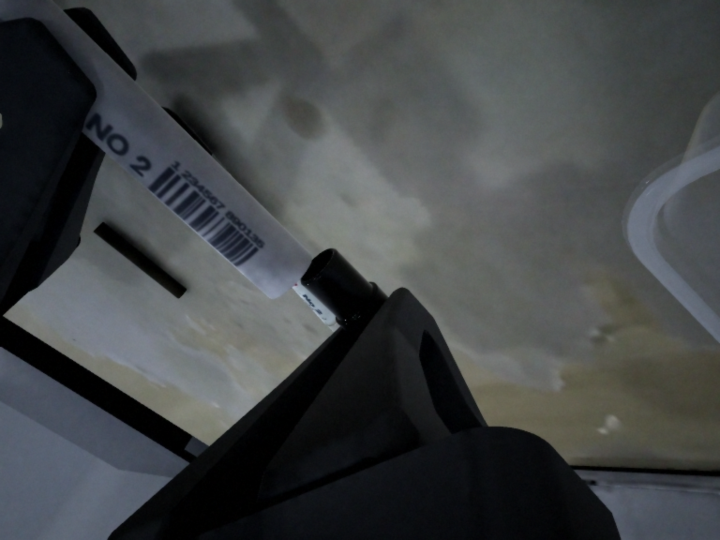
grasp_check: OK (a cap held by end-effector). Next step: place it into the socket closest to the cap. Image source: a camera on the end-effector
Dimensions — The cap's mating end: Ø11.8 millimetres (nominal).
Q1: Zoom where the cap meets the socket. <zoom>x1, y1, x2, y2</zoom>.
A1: <zoom>260, 220, 400, 360</zoom>
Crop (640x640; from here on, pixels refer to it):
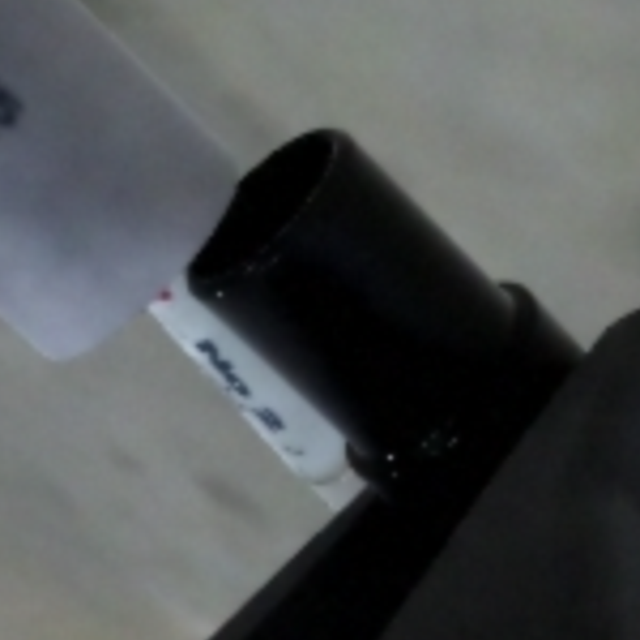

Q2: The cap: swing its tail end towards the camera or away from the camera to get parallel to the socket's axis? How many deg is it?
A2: 1 deg towards
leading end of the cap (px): [261, 204]
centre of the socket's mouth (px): [141, 255]
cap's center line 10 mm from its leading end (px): [386, 327]
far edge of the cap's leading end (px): [233, 182]
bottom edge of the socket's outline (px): [58, 341]
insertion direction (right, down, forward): [-0.65, -0.66, -0.38]
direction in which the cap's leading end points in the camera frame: [-0.65, -0.66, -0.39]
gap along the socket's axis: 2.9 mm
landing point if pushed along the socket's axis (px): [223, 168]
